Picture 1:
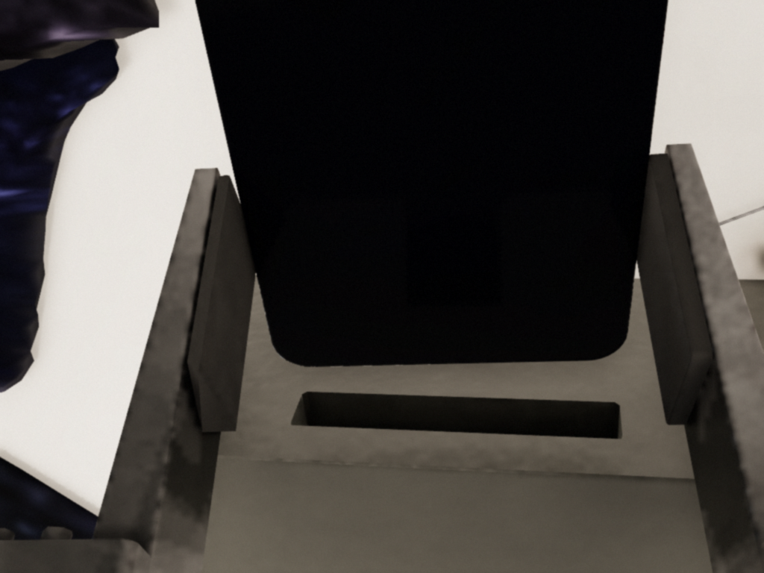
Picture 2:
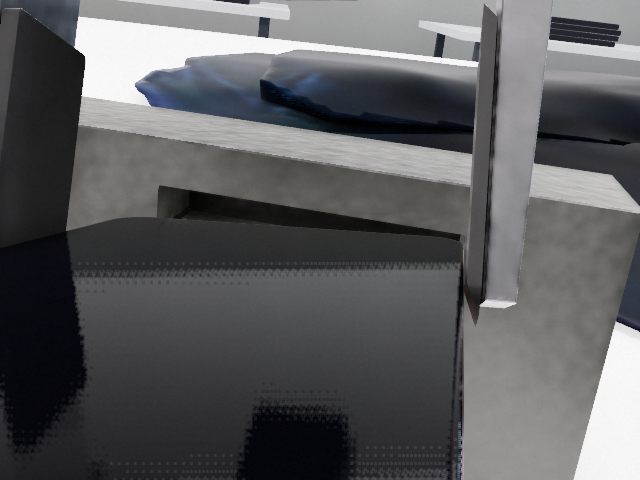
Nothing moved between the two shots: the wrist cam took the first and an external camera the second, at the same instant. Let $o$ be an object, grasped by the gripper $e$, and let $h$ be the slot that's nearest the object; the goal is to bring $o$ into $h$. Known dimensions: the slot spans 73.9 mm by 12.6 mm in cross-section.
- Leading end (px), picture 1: (447, 346)
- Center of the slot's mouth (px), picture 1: (453, 413)
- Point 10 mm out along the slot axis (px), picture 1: (450, 378)
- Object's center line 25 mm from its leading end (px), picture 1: (442, 253)
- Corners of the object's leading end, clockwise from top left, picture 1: (297, 332), (602, 324), (610, 361), (290, 368)
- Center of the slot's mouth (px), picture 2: (304, 234)
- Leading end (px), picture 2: (287, 253)
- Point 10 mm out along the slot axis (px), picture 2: (296, 247)
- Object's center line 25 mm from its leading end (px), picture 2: (254, 275)
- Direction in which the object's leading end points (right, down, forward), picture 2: [0.19, -0.15, 0.97]
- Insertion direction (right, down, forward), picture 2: [0.18, -0.29, 0.94]
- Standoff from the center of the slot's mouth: 2.00 cm
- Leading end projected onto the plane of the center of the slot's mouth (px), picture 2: (305, 226)
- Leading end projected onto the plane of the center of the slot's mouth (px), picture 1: (452, 419)
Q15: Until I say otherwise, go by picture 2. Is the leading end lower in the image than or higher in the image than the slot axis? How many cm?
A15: 0.20 cm higher
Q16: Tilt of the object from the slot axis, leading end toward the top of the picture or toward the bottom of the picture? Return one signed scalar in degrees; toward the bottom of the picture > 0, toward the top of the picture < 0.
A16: 9
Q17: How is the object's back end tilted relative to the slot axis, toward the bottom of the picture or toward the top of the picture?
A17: Up
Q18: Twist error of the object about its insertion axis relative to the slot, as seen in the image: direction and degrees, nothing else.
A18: counterclockwise 6°
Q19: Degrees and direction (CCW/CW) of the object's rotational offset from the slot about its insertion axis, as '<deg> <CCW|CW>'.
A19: 6 CCW
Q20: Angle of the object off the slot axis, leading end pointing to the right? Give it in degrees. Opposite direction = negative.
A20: 1
